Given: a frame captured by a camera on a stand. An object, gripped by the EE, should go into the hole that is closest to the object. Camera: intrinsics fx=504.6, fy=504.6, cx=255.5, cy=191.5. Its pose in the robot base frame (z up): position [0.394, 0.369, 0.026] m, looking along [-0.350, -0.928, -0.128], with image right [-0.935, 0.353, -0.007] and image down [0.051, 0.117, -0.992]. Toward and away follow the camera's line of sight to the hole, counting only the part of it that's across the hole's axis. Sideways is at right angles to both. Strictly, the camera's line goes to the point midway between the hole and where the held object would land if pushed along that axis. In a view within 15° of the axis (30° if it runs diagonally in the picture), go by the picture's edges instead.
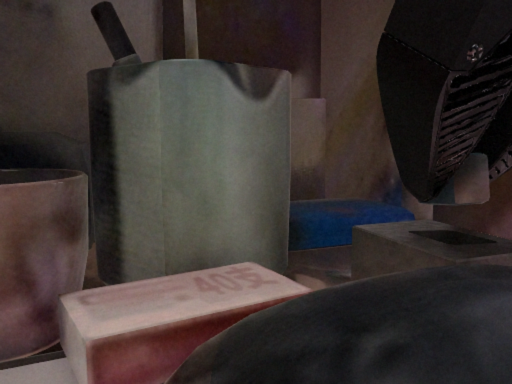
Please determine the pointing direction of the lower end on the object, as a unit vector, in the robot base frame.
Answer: [-0.02, 0.11, -0.99]
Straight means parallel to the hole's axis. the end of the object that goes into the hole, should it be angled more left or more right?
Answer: left
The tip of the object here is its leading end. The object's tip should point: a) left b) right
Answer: a
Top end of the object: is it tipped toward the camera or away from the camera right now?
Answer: away
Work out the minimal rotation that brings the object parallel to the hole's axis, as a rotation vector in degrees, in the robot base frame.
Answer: [-7, -1, 0]
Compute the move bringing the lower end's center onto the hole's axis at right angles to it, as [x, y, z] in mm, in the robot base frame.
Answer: [0.0, 0.0, 0.0]
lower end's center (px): [452, 203]
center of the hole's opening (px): [450, 236]
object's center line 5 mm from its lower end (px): [451, 188]
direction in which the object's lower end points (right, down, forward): [0.07, 1.00, 0.03]
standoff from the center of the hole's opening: 10.9 mm
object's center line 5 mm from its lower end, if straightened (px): [452, 188]
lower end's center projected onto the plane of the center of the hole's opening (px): [450, 236]
